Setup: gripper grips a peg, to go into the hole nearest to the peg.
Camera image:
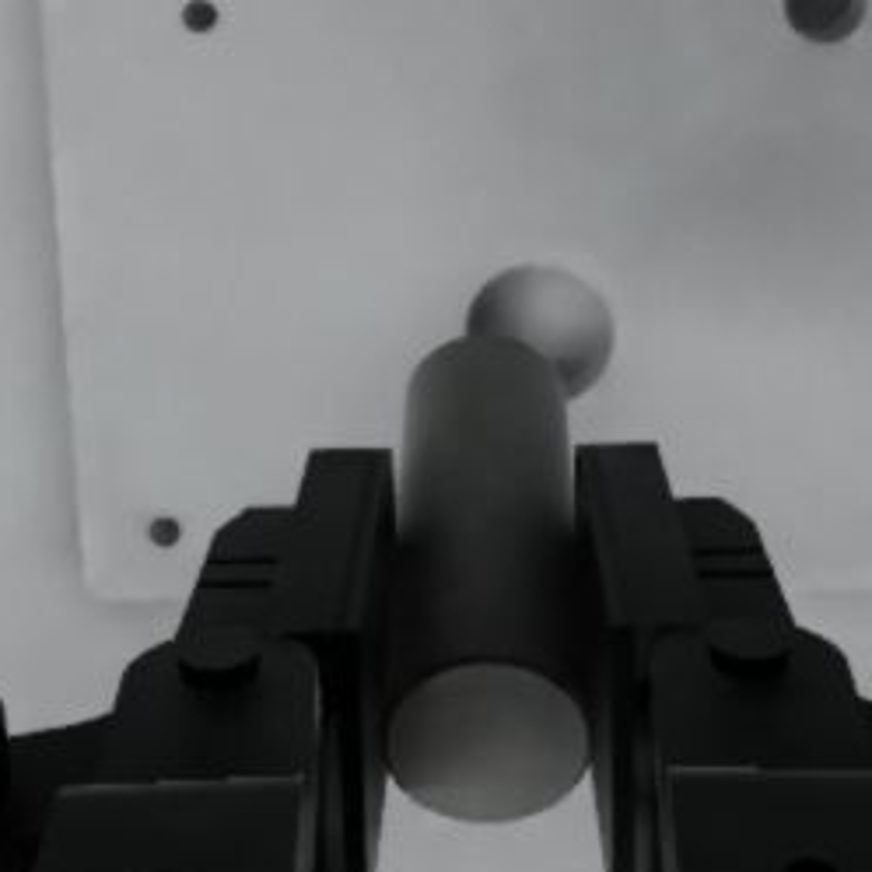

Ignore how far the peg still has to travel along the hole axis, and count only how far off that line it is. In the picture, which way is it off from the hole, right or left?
left
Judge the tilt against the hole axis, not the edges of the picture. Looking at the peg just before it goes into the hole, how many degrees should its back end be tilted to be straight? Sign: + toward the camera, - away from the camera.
+12°
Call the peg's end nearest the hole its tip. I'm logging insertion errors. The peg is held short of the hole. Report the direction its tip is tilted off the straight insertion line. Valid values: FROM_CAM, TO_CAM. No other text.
TO_CAM
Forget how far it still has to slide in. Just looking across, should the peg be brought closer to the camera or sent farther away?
farther away
